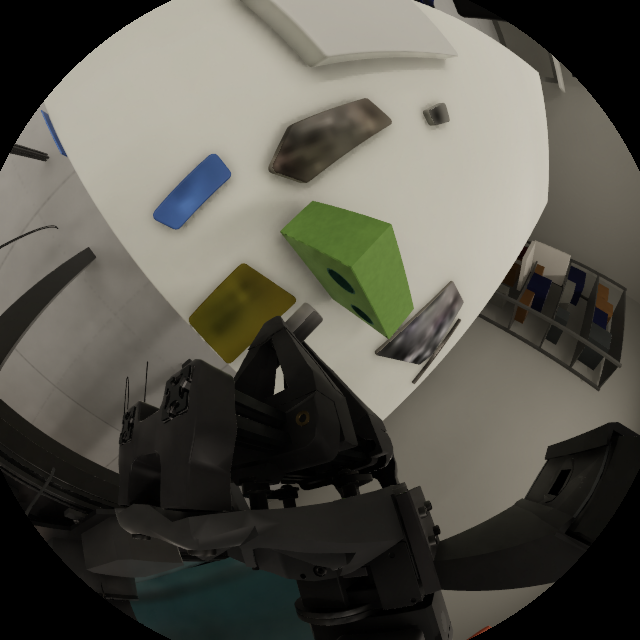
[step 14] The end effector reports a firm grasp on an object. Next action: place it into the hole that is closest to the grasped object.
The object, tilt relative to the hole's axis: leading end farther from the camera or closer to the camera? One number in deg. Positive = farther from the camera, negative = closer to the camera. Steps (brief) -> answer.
If it were straight, the object would be seen about 86° from end-on
It's seen about 87° from end-on
Its back end leans 87 - 86 = 1° farther from the camera, so its leading end points closer to the camera
=> -1
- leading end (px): (314, 310)
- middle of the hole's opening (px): (340, 281)
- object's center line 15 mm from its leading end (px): (297, 327)
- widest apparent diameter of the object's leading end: 26 px
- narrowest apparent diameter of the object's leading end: 1 px
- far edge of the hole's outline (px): (338, 283)
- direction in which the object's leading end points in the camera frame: [0.69, -0.72, 0.04]
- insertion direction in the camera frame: [0.67, -0.74, 0.05]
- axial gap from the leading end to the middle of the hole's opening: 24.6 mm
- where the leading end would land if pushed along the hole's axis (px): (341, 281)
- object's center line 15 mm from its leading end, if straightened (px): (298, 328)
